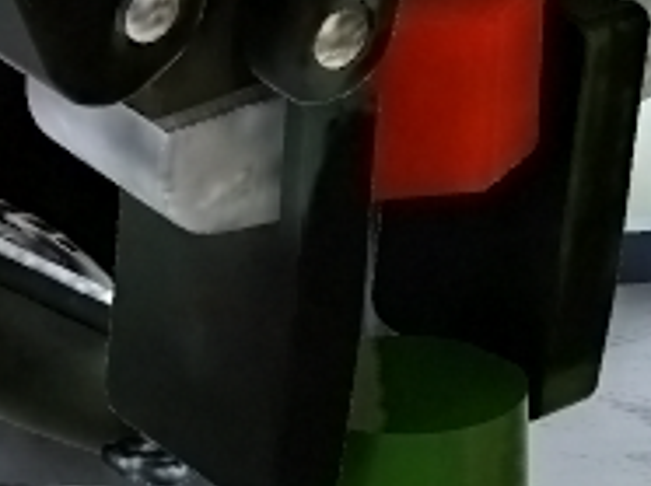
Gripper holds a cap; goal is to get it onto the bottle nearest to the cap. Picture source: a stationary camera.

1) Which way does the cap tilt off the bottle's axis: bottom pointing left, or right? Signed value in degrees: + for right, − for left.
-4
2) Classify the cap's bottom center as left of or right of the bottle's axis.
Left
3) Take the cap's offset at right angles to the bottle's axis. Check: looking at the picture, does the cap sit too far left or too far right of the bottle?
Too far left
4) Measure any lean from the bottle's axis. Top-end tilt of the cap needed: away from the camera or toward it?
The top end needs tilting 5° away from the camera.
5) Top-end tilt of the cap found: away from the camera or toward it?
The top end is tilted 5° toward the camera.
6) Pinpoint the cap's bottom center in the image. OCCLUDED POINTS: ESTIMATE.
(380, 135)
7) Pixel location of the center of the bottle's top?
(404, 383)
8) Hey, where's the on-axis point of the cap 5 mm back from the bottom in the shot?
(383, 77)
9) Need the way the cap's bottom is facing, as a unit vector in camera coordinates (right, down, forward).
[-0.07, 0.91, 0.41]
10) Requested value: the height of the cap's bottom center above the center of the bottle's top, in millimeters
21.0 mm
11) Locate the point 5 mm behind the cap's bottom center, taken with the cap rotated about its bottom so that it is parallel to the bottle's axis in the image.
(379, 75)
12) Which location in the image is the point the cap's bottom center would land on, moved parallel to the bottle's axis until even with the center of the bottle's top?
(380, 379)
